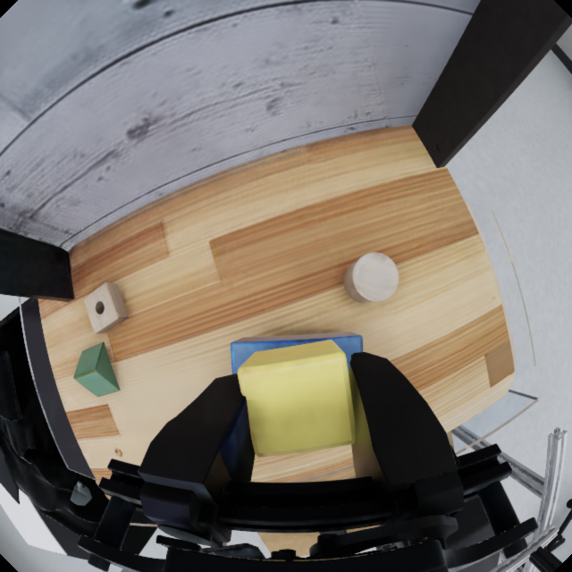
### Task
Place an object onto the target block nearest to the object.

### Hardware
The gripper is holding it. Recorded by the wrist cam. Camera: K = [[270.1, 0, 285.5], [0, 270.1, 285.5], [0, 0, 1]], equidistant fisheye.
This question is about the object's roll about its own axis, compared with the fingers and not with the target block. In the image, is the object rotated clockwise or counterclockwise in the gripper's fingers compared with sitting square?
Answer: counterclockwise
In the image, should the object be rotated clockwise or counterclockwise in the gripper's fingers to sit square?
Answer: clockwise
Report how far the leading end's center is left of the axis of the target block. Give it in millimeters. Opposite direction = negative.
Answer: -0.4
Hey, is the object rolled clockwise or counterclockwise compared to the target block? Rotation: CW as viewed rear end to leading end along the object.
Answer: Counterclockwise
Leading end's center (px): [299, 382]
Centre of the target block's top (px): [297, 371]
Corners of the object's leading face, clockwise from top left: [253, 351], [332, 338], [343, 409], [267, 421]
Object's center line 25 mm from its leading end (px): [298, 405]
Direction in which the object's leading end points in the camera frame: [0.05, 0.08, 1.00]
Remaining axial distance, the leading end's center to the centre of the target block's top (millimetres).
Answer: Unclear when looking along the axis: roughly 7 to 20 mm. A look from the side would help.
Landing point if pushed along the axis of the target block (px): [298, 372]
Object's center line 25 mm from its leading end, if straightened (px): [299, 403]
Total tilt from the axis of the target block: 1.3°
